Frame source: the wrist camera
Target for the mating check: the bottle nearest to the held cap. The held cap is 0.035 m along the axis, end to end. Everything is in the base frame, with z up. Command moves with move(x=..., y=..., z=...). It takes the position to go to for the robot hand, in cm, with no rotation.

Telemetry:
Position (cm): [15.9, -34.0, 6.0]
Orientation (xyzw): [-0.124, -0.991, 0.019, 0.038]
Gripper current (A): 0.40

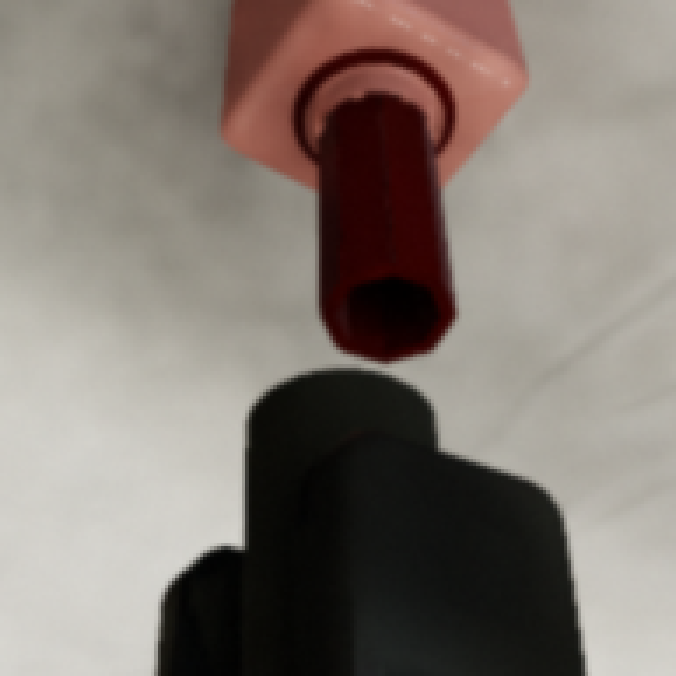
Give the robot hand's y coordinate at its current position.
-34.0
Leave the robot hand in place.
move(x=15.9, y=-34.0, z=6.0)
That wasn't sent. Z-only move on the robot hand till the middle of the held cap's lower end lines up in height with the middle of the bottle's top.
move(x=15.9, y=-34.0, z=5.0)
